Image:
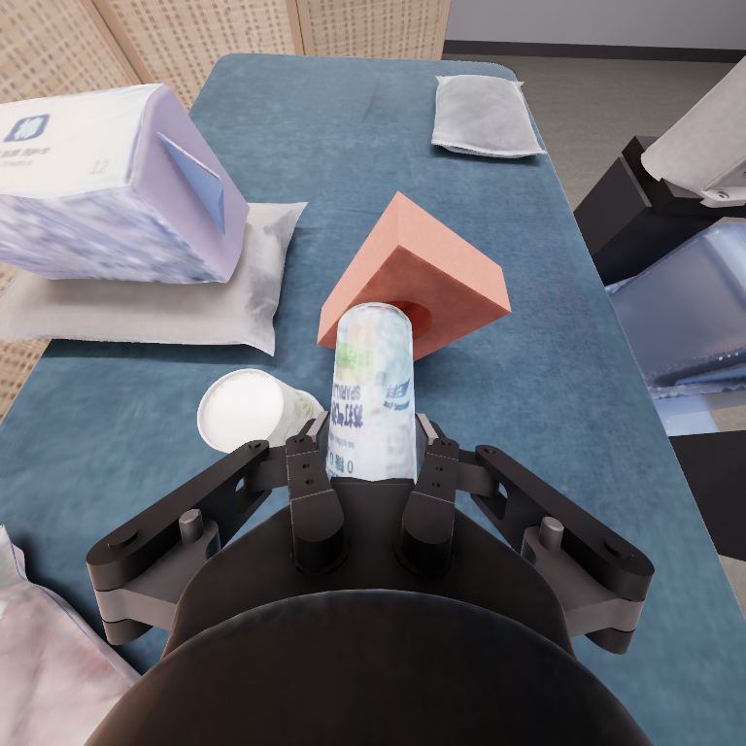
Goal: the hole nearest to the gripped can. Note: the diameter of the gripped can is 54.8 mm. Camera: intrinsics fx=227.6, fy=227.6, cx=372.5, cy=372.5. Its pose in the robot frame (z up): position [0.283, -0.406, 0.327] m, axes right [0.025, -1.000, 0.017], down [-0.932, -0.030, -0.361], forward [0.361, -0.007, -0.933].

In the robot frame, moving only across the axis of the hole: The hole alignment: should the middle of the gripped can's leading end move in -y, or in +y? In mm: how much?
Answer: -y, 16.5 mm
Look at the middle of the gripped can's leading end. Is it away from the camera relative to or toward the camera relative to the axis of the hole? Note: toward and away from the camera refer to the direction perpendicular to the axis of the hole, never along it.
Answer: Toward
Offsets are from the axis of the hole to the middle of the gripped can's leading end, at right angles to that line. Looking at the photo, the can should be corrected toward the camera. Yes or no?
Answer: No
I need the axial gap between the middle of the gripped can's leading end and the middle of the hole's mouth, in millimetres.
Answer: 1.2 mm
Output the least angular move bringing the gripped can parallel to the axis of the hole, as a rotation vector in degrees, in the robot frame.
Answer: [0, 2, 0]
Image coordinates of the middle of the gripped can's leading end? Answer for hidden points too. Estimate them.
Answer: [375, 321]
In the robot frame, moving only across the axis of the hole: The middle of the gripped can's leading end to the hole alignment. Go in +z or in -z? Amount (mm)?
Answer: -z, 5.8 mm
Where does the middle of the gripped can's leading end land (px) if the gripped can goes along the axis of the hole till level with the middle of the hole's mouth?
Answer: [375, 319]
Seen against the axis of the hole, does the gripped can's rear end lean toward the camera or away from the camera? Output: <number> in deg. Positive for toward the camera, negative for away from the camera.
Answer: -2
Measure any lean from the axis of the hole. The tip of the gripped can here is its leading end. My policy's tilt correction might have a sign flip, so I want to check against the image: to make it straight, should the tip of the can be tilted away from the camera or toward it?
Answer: The tip should be tilted away from the camera.
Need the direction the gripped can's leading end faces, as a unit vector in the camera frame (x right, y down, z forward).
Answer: [0.03, -0.95, 0.32]
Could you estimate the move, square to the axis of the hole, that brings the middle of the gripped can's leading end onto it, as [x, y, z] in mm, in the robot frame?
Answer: [-0.1, -16.5, -5.8]
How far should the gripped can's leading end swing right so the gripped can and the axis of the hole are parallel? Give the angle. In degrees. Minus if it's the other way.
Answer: 0
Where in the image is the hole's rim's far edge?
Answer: [394, 342]
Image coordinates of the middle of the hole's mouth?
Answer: [395, 324]
